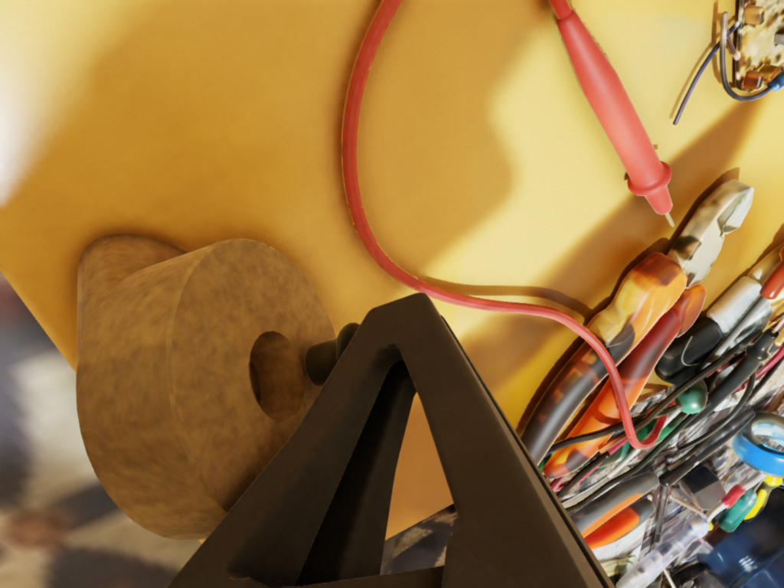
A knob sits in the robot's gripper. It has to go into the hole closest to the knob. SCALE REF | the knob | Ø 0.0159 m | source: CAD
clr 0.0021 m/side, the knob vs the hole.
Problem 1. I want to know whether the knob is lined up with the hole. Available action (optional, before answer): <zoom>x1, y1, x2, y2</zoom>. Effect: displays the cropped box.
<zoom>210, 260, 400, 450</zoom>
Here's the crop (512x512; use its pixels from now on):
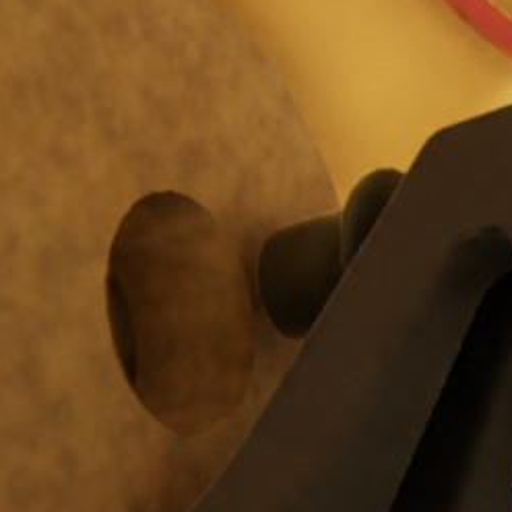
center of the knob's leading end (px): [291, 285]
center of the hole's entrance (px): [185, 311]
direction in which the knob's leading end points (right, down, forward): [-0.87, 0.24, 0.44]
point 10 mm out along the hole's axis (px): [291, 288]
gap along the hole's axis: 3.4 mm
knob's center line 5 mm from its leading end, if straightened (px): [340, 273]
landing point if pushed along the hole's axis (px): [258, 292]

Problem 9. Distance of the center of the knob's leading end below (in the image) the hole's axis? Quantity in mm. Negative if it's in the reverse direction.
-0.2

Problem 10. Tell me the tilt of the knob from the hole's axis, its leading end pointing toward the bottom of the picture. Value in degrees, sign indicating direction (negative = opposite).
0

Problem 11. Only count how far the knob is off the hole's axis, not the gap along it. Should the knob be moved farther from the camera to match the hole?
No

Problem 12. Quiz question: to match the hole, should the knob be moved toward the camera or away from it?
Toward it

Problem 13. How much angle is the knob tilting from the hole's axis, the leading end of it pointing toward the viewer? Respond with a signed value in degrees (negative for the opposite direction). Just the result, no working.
-5

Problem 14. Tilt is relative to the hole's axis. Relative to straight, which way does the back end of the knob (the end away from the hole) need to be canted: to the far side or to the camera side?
Far side
